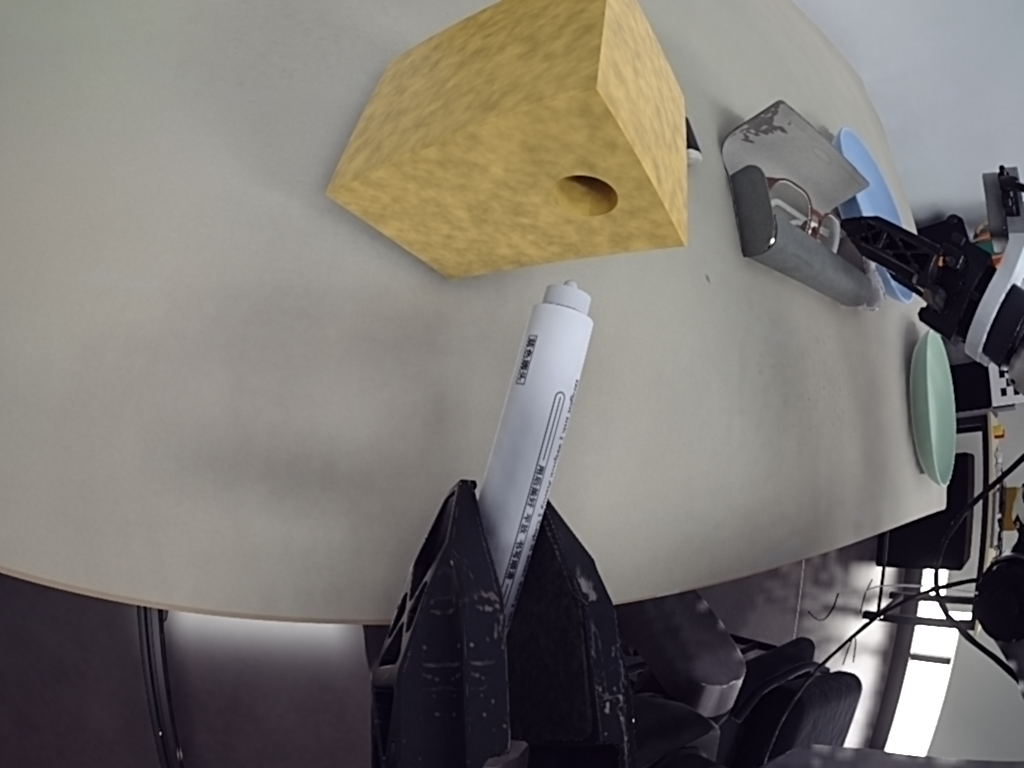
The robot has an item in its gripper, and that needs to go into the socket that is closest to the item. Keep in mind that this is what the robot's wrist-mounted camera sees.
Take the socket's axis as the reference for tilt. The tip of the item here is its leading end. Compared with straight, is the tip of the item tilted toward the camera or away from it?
The tip is tilted 7° toward the camera.
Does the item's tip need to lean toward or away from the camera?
It needs to lean away from the camera.
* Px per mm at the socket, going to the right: 4.4
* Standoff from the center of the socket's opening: 20.3 mm
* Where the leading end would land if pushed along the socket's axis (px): (582, 204)
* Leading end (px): (571, 280)
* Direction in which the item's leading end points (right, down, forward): [0.27, -0.96, 0.11]
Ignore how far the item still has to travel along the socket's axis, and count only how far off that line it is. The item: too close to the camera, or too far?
Too far
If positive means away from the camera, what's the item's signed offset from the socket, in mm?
+3.1 mm
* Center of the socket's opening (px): (584, 196)
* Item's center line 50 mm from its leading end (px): (508, 512)
